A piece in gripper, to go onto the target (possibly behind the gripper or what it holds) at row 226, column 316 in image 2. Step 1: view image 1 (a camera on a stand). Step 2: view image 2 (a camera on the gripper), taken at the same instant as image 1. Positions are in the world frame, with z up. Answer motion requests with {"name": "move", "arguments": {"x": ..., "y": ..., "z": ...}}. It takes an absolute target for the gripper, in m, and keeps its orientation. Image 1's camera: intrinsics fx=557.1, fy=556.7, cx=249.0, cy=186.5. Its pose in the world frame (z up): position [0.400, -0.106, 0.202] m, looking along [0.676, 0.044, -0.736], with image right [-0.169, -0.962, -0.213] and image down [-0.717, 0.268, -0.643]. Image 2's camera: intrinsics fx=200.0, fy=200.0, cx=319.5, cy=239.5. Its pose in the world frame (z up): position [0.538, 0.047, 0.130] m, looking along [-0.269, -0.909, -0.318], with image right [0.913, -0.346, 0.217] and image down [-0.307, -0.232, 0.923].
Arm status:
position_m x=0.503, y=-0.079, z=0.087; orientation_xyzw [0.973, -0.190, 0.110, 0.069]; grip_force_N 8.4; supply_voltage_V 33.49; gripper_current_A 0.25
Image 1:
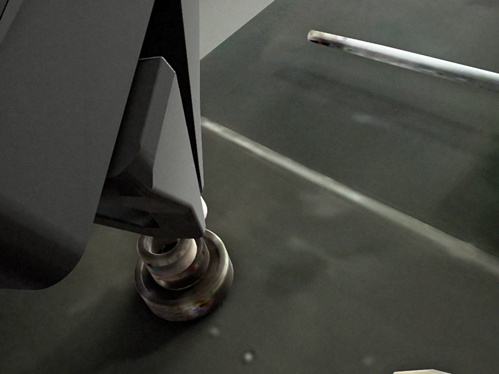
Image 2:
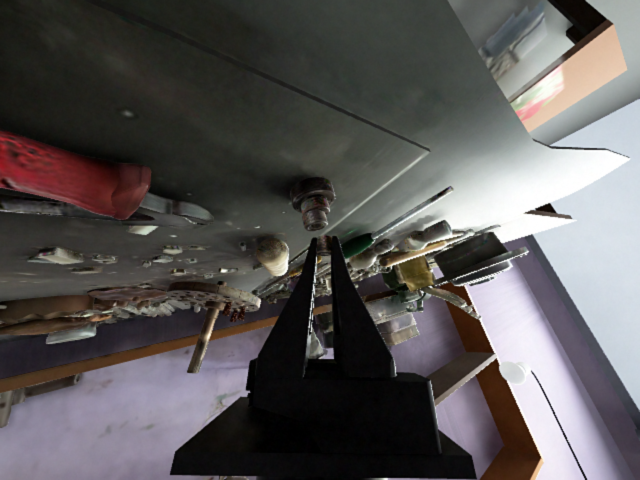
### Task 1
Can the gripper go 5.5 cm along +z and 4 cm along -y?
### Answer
{"name": "move", "arguments": {"x": 0.503, "y": -0.119, "z": 0.142}}
